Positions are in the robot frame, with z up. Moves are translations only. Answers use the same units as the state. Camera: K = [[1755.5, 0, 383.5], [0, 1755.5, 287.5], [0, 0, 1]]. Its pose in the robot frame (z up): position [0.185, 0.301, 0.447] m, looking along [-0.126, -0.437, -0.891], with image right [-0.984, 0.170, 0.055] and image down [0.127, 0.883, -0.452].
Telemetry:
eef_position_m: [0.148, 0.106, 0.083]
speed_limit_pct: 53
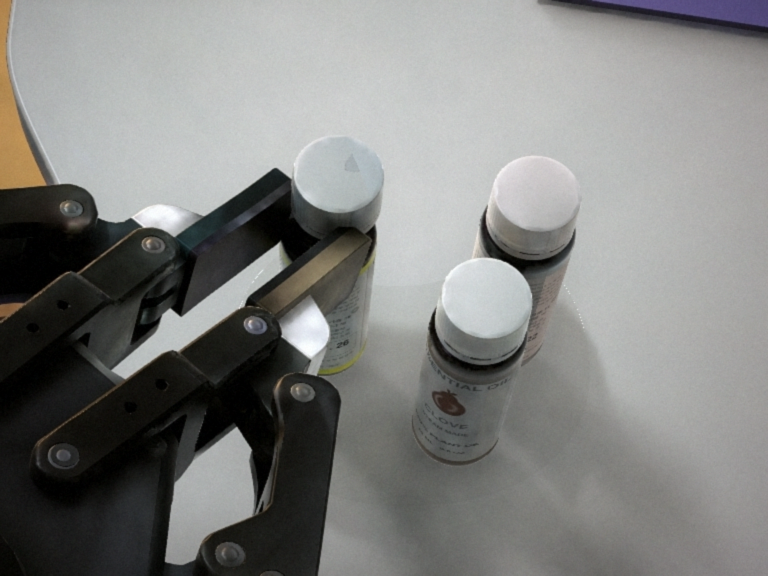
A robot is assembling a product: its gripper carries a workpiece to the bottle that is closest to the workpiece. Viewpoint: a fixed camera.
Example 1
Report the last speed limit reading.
53%

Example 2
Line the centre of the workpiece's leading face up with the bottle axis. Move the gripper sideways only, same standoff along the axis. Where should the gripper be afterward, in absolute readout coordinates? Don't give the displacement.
[0.150, 0.107, 0.083]
